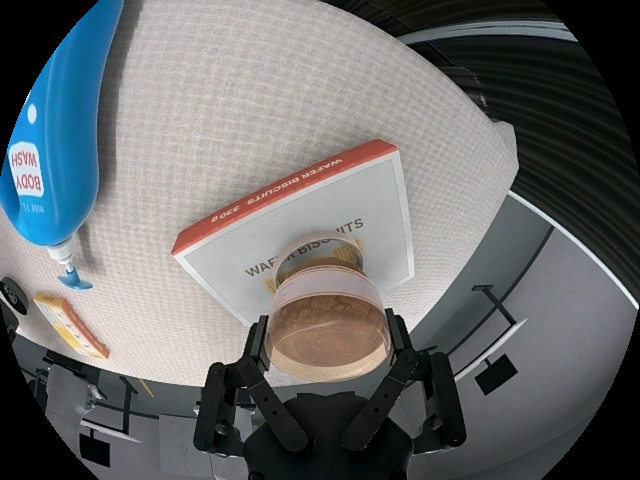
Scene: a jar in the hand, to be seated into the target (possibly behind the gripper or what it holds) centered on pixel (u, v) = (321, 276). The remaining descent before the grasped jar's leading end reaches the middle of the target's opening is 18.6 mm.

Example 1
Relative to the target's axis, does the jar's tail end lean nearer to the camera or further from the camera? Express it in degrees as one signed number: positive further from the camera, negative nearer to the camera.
-11

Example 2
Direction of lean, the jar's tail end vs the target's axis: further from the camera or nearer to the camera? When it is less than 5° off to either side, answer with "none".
Nearer

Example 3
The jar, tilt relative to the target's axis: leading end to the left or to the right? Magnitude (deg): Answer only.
13° right

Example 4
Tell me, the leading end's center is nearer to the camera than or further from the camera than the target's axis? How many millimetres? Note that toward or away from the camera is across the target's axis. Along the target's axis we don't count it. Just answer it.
4 mm further

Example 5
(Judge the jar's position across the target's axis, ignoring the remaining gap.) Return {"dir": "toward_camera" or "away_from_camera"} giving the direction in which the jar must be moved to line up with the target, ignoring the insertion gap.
{"dir": "toward_camera"}

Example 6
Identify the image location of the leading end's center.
(326, 294)

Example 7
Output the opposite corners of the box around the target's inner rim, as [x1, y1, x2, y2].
[277, 240, 361, 304]

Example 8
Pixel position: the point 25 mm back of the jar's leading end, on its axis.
(327, 316)

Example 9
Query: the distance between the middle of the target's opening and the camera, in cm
19.9 cm

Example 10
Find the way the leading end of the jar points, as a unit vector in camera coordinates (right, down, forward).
[0.01, -0.48, 0.88]

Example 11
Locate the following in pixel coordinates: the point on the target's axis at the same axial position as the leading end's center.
(327, 291)

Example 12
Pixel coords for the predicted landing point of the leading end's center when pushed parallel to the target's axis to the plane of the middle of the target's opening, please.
(320, 279)
